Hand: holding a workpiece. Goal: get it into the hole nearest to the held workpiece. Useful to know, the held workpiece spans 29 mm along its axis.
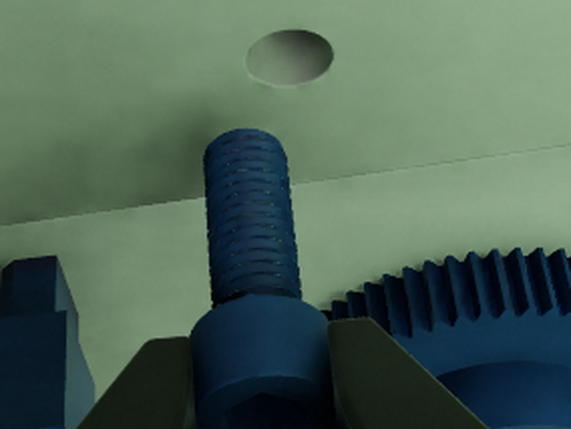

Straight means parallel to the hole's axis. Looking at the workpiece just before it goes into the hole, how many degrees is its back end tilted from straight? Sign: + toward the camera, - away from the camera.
+5°

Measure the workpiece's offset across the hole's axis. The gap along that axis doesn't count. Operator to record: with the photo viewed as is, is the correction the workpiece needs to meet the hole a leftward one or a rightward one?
Rightward
